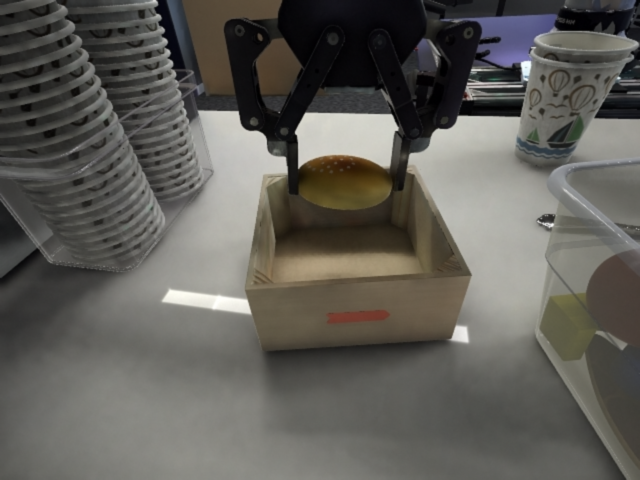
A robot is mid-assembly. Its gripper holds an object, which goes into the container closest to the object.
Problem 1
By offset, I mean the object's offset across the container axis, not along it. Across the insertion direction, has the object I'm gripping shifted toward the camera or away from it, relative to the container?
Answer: It has shifted away from the camera.

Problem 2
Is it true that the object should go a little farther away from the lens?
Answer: No

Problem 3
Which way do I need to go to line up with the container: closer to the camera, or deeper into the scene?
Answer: Closer to the camera.

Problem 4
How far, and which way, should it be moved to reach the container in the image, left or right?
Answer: 2.2 mm right

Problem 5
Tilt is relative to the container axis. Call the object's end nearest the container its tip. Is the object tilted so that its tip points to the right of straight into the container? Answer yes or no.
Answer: no

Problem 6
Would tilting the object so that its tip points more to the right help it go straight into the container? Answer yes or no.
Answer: yes

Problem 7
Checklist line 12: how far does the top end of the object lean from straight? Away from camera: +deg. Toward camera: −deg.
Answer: 6°

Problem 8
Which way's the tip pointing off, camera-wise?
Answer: Toward the camera.

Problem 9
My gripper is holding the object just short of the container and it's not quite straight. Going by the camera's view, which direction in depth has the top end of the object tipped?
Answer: Away from the camera
